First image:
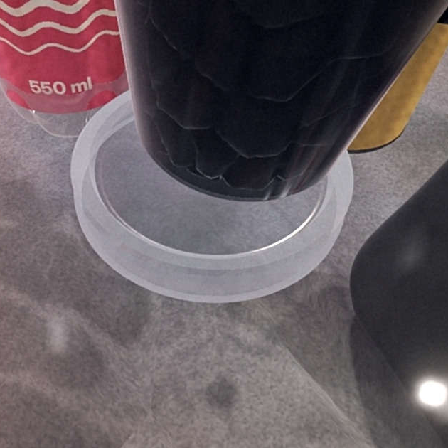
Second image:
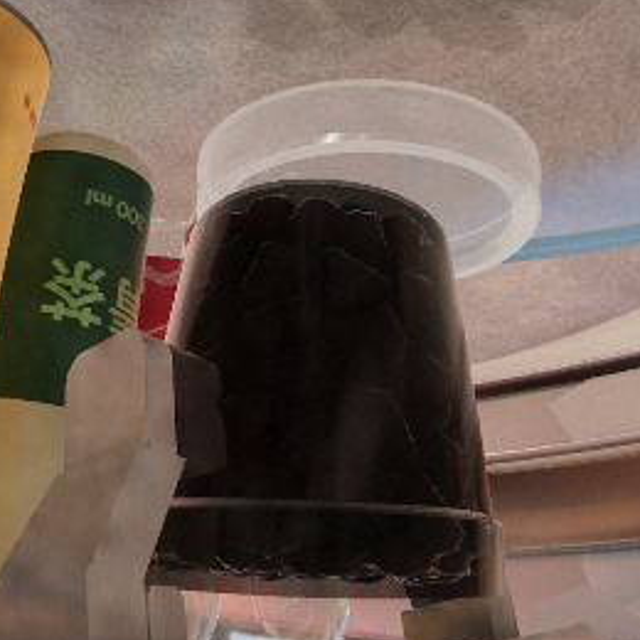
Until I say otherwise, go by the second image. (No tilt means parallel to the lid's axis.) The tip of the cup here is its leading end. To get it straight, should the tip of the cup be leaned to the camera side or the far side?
Lean it 3.8° to the camera side.
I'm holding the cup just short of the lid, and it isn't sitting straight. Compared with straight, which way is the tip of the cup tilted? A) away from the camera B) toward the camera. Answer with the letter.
A
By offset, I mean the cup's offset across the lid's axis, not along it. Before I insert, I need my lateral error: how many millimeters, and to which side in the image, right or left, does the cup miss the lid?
9.6 mm, left
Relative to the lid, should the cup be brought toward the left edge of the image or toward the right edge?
It should be brought toward the right edge.
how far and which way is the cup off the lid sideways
9.6 mm left
